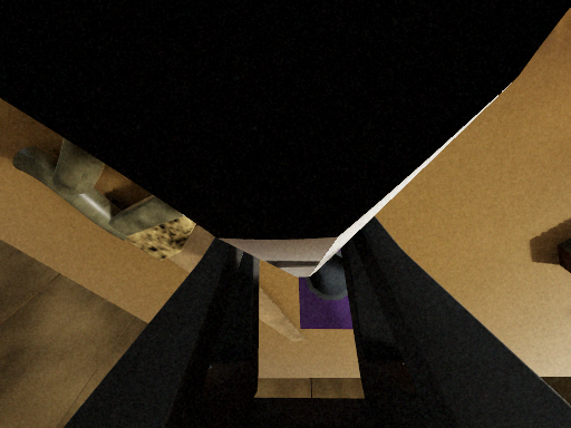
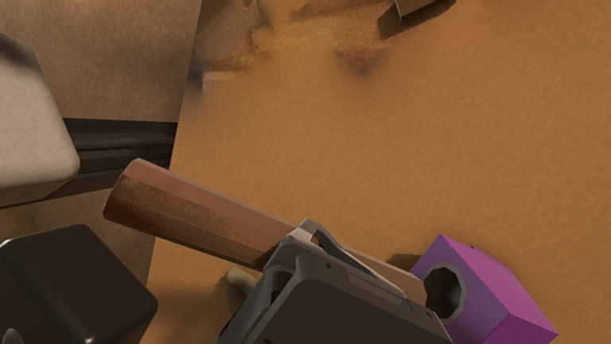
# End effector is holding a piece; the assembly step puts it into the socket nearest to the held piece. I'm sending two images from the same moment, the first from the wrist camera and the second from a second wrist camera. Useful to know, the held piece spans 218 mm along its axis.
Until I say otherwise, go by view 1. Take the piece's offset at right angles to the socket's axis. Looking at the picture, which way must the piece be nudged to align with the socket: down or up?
Down

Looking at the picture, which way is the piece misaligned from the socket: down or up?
Up

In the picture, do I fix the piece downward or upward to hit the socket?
Fix it downward in the picture.

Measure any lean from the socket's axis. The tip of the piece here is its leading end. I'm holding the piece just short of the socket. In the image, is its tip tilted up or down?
Up

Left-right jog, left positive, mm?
-23 mm

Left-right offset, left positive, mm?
23 mm

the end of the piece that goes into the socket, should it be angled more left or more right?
right
